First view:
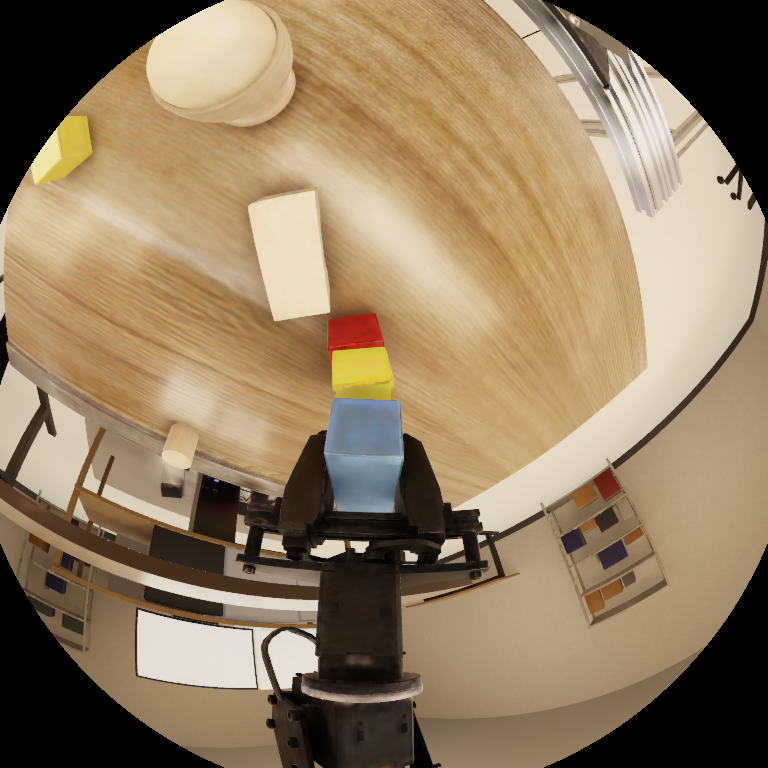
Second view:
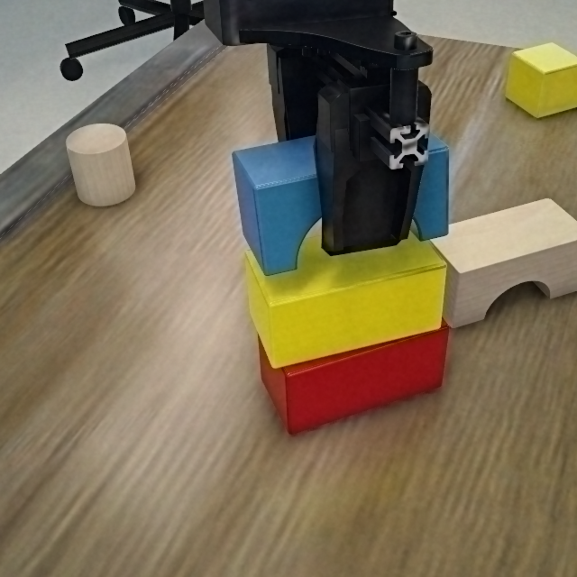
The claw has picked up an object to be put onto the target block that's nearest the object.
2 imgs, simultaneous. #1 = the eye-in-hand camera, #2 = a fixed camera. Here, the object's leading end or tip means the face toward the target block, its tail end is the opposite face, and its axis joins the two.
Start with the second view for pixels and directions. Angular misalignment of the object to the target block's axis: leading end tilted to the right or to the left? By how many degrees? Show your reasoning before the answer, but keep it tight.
Leading end at x=344, y=234
10 mm back along its center line: x=342, y=206
If it were straight, that would be at x=344, y=209
The difference has a component of 2.3 px to the left
At about 3.2 px/mm, that's 2.3 / 3.2 = 0.7 mm
Its tail end leans asin(0.7 / 10) = 4° that way, so its leading end points to the right
Answer: right, 4°

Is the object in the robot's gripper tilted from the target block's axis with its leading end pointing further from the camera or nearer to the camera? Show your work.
Leading end at x=344, y=234
10 mm back along its center line: x=342, y=206
If it were straight, that would be at x=344, y=209
The difference has a component of 2.6 px further from the camera
At about 1.82 px/mm, that's 2.6 / 1.82 = 1.4 mm
Its tail end leans asin(1.4 / 10) = 8° that way, so its leading end points nearer to the camera
Answer: nearer
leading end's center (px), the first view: x=366, y=438
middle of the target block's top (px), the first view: x=364, y=425
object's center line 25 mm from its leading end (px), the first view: x=364, y=482
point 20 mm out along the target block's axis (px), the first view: x=368, y=456
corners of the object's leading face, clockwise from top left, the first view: x=332, y=397, x=401, y=399, x=391, y=468, x=340, y=466
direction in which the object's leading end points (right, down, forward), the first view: [0.00, -0.68, 0.73]
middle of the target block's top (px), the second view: x=344, y=256
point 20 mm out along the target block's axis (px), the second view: x=344, y=206
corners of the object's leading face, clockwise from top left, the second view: x=242, y=234, x=413, y=197, x=451, y=235, x=264, y=277
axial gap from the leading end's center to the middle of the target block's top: 8.9 mm
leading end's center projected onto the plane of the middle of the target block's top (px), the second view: x=343, y=256
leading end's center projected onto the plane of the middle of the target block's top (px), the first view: x=364, y=425
